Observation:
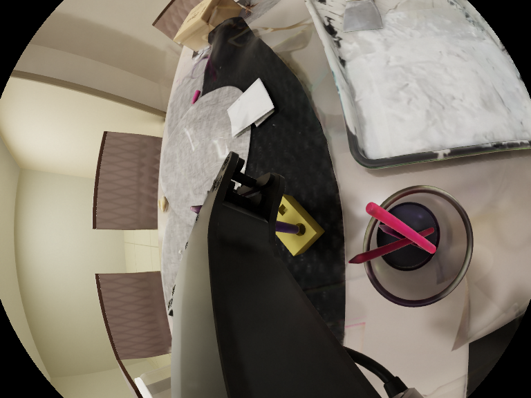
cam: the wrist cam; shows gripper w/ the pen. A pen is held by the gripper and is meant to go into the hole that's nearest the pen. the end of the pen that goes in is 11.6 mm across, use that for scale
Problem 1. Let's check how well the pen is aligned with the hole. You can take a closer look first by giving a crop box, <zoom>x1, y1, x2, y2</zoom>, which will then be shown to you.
<zoom>230, 160, 330, 260</zoom>
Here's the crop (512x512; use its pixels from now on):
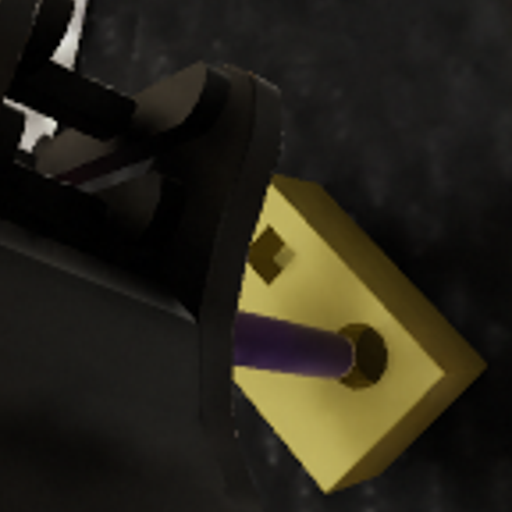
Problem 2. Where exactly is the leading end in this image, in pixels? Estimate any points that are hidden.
(339, 356)
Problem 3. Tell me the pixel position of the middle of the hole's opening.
(357, 356)
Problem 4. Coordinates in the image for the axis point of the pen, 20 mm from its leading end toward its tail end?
(294, 349)
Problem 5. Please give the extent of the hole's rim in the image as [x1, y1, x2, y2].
[327, 322, 387, 389]
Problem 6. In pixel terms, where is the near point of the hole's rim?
(388, 352)
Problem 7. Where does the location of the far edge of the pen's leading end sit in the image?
(320, 358)
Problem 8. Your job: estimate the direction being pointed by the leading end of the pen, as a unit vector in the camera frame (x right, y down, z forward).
[0.62, 0.21, 0.76]
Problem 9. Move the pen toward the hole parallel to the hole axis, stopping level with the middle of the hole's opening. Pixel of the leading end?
(346, 356)
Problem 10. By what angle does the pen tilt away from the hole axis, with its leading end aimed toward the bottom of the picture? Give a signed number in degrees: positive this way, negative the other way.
8
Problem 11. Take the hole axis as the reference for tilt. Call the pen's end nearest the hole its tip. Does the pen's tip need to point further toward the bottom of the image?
No
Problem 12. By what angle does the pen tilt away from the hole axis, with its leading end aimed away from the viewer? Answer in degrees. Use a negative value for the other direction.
-2
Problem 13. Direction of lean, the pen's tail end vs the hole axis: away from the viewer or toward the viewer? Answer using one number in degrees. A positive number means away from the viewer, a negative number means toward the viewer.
2
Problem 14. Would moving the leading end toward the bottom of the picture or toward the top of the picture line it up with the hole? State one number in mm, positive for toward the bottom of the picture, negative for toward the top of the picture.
0
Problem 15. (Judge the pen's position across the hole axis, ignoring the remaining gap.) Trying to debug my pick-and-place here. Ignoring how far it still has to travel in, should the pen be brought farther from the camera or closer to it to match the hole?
Closer
